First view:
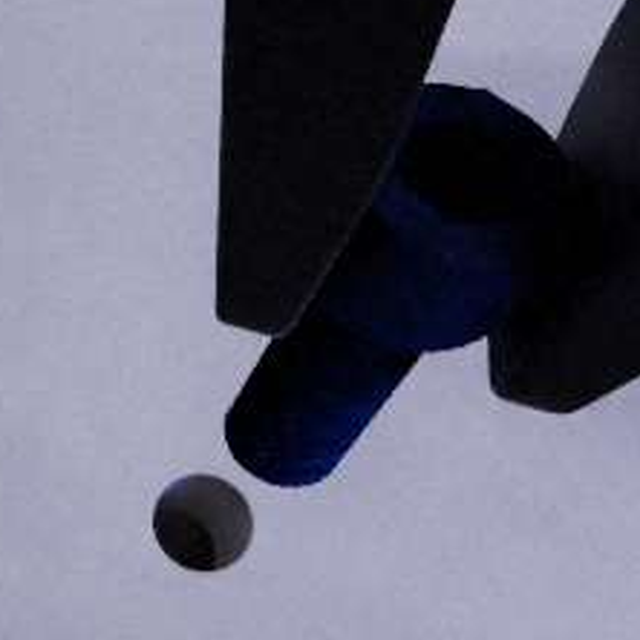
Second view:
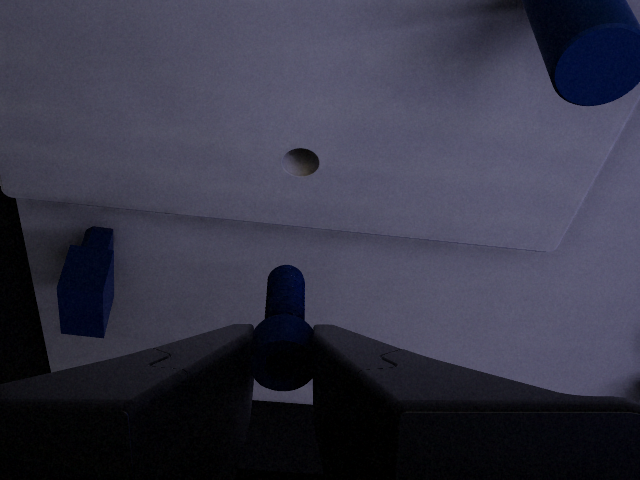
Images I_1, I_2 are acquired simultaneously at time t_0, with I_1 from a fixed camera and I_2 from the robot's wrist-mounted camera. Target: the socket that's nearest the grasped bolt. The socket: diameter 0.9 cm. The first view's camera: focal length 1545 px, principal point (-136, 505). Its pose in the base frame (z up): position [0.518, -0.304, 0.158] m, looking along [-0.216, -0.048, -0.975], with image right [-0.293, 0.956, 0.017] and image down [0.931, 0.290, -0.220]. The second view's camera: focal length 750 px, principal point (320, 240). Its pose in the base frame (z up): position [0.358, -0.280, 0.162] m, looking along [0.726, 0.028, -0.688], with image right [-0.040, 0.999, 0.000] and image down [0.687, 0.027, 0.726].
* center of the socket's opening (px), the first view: (202, 522)
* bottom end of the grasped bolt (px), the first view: (280, 440)
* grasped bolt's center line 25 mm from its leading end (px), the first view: (436, 212)
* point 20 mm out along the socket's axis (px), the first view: (261, 469)
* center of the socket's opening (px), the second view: (300, 162)
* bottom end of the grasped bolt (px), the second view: (286, 280)
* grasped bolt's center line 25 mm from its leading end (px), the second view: (283, 354)
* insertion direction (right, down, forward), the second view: [0.00, -0.73, 0.69]
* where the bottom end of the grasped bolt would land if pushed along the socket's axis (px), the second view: (290, 171)
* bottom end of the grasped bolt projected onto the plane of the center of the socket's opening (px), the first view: (169, 543)

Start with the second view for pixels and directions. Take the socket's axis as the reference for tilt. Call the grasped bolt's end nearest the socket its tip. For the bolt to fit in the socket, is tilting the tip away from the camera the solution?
No

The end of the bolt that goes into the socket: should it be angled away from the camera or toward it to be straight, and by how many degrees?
Toward the camera, 15°

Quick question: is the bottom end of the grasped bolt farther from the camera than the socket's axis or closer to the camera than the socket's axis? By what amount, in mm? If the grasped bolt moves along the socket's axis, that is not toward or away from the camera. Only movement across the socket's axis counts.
farther, 2.8 mm

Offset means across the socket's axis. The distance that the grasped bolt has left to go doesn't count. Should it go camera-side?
Yes.

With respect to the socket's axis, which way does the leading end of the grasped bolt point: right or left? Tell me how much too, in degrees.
0°

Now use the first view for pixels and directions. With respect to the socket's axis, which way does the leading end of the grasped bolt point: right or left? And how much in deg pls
left, 5°

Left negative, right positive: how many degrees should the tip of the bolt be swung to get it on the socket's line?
5°

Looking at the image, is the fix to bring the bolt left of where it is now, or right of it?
The fix is to bring it right.

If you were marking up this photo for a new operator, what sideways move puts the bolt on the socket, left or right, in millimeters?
Right, 3.1 mm
